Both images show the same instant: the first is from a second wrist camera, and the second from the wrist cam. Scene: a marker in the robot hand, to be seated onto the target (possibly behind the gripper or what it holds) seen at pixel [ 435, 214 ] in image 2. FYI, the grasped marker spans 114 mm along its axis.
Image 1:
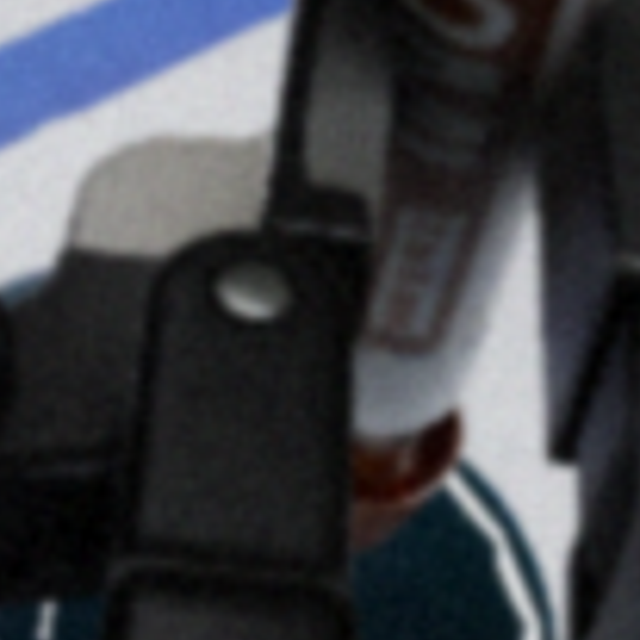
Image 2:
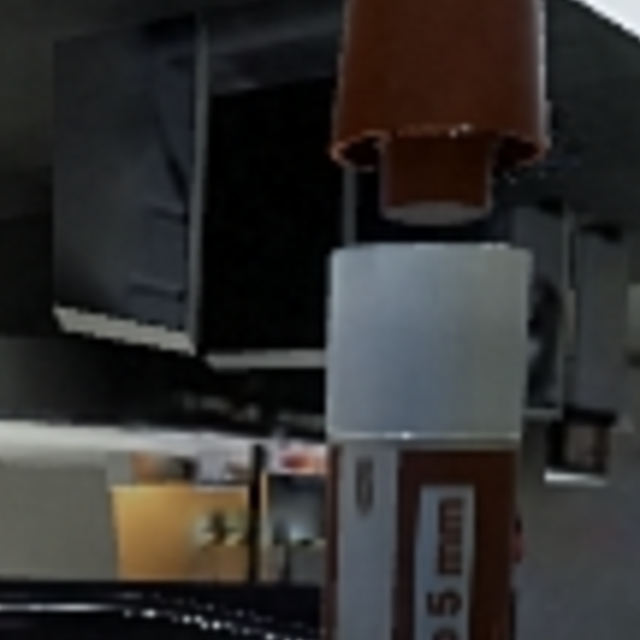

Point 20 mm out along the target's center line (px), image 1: [410, 333]
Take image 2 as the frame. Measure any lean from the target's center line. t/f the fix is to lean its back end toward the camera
true
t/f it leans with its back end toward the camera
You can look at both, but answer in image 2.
false
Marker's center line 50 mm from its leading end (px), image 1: [467, 62]
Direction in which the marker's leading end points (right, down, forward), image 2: [0.01, -0.98, -0.18]
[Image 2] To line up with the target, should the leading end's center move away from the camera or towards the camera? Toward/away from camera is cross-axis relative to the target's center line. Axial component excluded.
Towards
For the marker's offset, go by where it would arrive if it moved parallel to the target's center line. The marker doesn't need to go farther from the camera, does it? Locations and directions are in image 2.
No, it doesn't.
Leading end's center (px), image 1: [380, 354]
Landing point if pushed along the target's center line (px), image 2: [431, 224]
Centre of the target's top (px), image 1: [378, 407]
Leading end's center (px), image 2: [430, 250]
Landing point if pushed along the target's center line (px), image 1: [377, 362]
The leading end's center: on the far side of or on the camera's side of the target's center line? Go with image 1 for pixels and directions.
Far side
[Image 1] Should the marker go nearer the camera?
Yes
